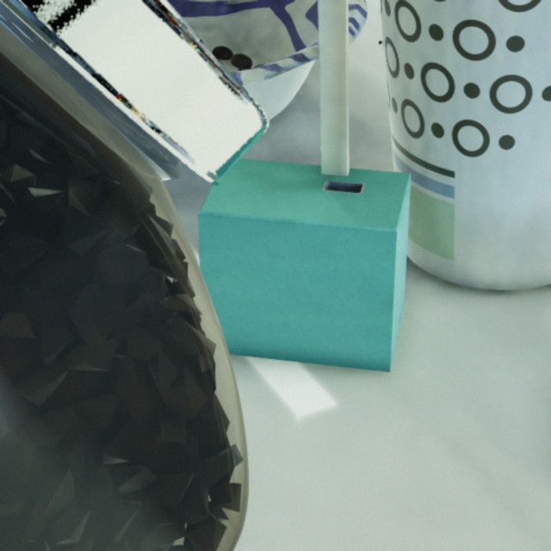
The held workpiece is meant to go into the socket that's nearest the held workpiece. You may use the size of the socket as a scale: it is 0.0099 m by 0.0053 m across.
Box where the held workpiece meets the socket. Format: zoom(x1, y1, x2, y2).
zoom(260, 60, 400, 200)
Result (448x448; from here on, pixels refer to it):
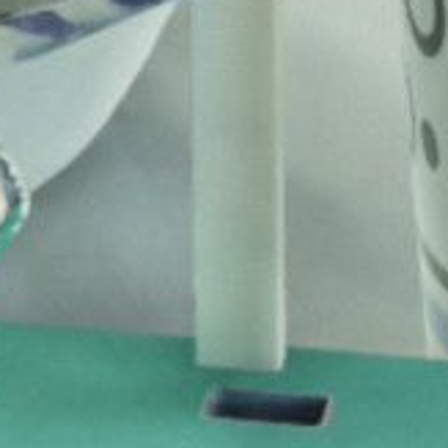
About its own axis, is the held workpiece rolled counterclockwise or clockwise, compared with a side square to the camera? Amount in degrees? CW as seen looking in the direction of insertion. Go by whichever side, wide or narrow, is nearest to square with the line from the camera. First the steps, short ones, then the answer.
Across its leading end, its midline runs from (196, 355) to (282, 362)
Square to the camera, that would run from (196, 359) to (283, 358)
So it's rolled about 9° clockwise
=> Clockwise, 9 deg
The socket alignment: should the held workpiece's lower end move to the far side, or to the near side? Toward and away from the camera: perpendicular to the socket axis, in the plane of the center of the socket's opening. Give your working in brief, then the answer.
Leading end at (239, 359), socket at (266, 406)
Gap along the axis ≈ 4.0 mm
Pushed straight in, it lands at (238, 401)
Its miss has a component of 4.4 px to the far side
Scale that way ≈ 5.64 px/mm
Offset = 4.4 / 5.64 = 0.8 mm
=> Near side
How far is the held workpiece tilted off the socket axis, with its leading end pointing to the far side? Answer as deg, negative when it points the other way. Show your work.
If it were straight, the held workpiece would be seen about 62° from end-on
It's seen about 56° from end-on
Its top leans 62 - 56 = 6° to the near side, so its leading end points to the far side
=> 6
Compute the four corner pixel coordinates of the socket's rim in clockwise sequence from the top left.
(213, 386), (329, 397), (320, 427), (203, 416)
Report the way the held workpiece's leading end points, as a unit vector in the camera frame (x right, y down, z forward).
[0.03, 0.79, 0.61]
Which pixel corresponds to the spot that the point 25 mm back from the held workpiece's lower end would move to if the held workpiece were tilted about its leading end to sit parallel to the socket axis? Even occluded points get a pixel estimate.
(245, 83)
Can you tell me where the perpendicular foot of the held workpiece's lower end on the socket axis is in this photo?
(267, 364)
